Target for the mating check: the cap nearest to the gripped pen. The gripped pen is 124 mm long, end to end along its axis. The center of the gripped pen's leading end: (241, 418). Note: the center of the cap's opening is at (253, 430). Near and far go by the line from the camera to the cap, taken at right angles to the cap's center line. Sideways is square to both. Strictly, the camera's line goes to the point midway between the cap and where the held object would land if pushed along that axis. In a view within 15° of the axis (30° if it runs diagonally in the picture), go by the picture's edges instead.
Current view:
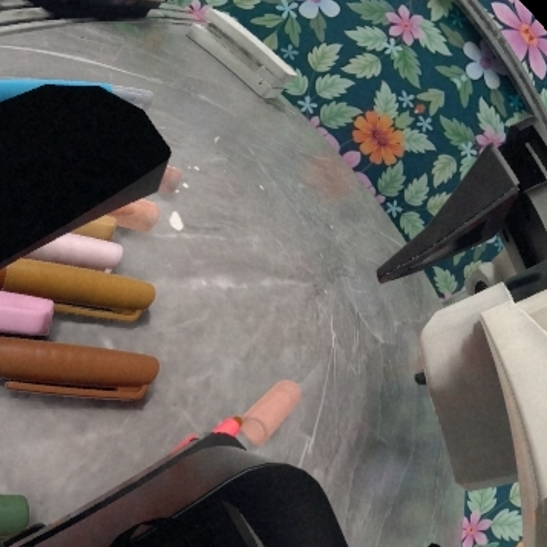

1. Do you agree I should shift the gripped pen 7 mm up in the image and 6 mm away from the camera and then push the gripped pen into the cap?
No. That move goes the wrong way. Swing the gripped pen's rear end 4° away from the camera, pivoting on its leading end. Shift the gripped pen 7 mm down in the image and 6 mm away from the camera. Then slide it straight in.
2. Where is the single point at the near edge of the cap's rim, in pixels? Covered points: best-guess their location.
(259, 424)
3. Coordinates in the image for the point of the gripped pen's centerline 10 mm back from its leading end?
(229, 430)
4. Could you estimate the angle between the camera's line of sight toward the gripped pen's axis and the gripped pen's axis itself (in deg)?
43
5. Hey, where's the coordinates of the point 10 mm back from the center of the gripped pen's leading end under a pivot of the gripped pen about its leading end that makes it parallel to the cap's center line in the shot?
(228, 431)
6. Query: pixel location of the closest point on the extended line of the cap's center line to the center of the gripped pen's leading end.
(246, 437)
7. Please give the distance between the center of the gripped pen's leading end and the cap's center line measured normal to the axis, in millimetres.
10
